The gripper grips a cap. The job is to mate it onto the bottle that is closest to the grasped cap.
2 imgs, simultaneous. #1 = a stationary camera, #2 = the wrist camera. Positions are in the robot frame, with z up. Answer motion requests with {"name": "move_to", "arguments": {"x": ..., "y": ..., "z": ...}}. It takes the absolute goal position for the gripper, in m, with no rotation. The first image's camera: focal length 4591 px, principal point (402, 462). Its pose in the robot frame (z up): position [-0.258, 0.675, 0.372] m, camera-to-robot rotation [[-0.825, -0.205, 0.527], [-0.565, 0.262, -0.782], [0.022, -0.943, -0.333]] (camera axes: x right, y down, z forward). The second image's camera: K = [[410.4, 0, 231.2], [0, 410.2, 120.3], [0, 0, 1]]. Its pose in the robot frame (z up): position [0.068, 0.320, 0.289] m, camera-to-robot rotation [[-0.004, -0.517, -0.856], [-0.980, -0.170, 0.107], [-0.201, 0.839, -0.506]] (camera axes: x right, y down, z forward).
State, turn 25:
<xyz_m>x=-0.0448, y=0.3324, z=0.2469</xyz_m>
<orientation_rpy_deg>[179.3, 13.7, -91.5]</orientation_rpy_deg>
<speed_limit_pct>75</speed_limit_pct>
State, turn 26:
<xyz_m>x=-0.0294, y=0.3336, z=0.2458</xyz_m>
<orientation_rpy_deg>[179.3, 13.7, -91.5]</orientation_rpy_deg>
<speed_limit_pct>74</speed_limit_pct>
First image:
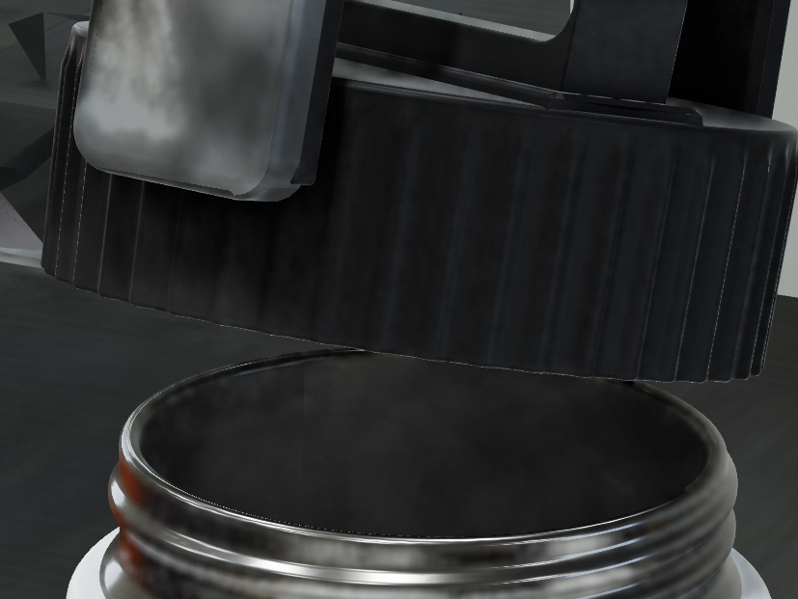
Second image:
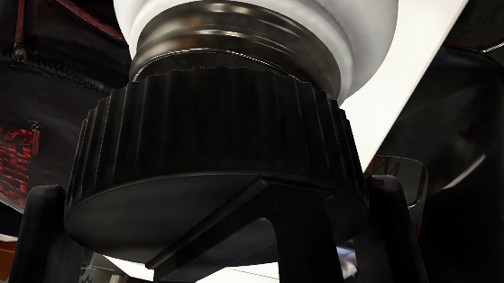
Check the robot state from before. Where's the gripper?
x=-0.0294, y=0.3336, z=0.2458

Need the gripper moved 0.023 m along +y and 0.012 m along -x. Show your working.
Now at x=-0.0294, y=0.3336, z=0.2458
Move by x=-0.0120, y=0.0230, z=0.0000
x: -0.0294 - 0.0120 = -0.0414
y: 0.3336 + 0.0230 = 0.3566
z: 0.2458 + 0.0000 = 0.2458
So: {"name": "move_to", "arguments": {"x": -0.0414, "y": 0.3566, "z": 0.2458}}

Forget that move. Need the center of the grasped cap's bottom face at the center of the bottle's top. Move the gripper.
{"name": "move_to", "arguments": {"x": -0.0322, "y": 0.3336, "z": 0.2349}}

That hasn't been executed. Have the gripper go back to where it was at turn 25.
{"name": "move_to", "arguments": {"x": -0.0448, "y": 0.3324, "z": 0.2469}}
